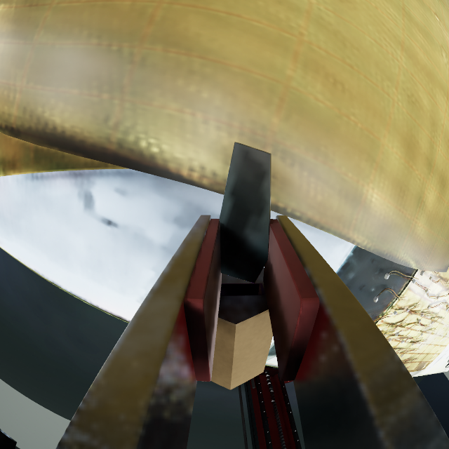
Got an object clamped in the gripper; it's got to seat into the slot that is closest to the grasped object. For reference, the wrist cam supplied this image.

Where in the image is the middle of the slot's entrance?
(233, 289)

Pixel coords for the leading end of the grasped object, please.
(242, 279)

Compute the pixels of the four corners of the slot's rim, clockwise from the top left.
(205, 283), (259, 283), (262, 294), (204, 294)

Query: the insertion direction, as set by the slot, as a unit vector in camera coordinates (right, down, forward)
[-0.02, 0.93, 0.36]

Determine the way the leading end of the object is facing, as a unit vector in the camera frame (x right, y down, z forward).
[-0.02, 0.94, 0.35]

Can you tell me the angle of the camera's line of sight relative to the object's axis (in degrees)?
55

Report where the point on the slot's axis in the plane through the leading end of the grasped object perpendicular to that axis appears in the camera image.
(233, 278)

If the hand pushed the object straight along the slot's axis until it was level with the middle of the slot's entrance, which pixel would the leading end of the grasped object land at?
(241, 290)

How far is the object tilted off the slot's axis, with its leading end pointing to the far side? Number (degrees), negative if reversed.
0

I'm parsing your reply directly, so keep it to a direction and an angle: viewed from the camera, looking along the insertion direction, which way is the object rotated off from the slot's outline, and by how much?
clockwise 17°

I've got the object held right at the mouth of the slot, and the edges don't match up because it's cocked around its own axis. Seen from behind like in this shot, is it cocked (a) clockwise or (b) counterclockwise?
a

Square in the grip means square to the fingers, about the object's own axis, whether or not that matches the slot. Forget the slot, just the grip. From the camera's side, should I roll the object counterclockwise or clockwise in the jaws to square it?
counterclockwise

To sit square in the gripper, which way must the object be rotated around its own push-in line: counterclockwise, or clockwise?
It must be rotated counterclockwise, by 14 degrees.

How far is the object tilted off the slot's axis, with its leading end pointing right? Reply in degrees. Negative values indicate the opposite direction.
0

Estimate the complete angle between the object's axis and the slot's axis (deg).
0
